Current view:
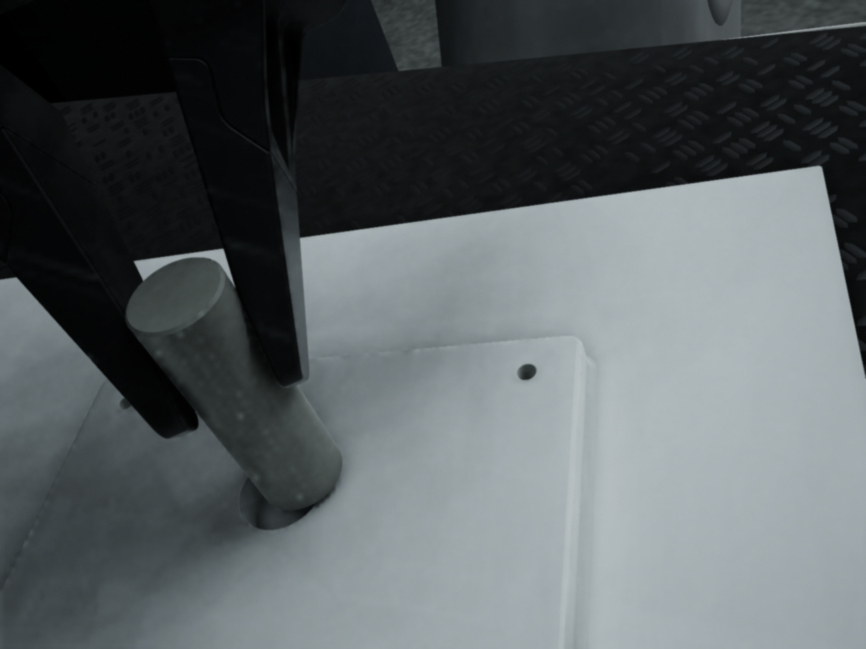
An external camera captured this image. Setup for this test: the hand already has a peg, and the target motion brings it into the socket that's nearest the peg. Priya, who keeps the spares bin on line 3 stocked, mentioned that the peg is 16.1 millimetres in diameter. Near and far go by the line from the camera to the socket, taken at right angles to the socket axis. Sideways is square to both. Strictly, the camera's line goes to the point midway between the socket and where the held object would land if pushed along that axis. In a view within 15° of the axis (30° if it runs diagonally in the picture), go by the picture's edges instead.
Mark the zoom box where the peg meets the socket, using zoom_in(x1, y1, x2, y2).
zoom_in(110, 240, 460, 590)
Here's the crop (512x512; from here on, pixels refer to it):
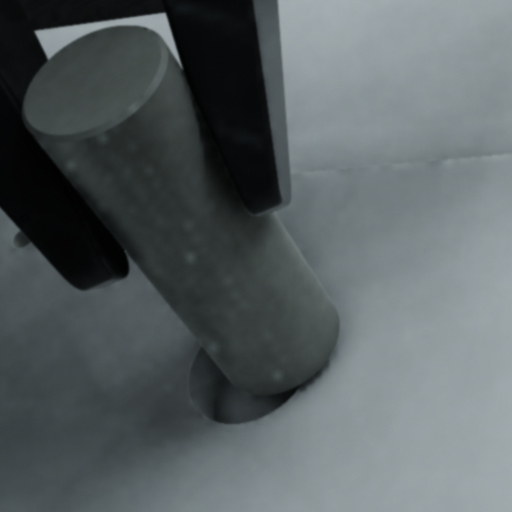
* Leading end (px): [281, 341]
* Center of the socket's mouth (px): [250, 362]
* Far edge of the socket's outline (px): [221, 324]
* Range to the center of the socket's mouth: 17.2 cm
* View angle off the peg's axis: 41.4°
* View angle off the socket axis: 42.6°
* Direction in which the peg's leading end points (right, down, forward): [0.28, 0.65, 0.70]
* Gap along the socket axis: 0.8 mm
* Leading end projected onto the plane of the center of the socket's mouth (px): [284, 344]
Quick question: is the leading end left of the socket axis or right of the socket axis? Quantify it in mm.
4.7 mm right
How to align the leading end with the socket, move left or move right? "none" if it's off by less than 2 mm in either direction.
Left
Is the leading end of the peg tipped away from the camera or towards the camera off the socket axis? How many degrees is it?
1.1° away
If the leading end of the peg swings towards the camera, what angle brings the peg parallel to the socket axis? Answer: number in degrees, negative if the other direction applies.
1.1
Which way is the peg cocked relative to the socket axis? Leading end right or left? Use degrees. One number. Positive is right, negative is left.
-0.7
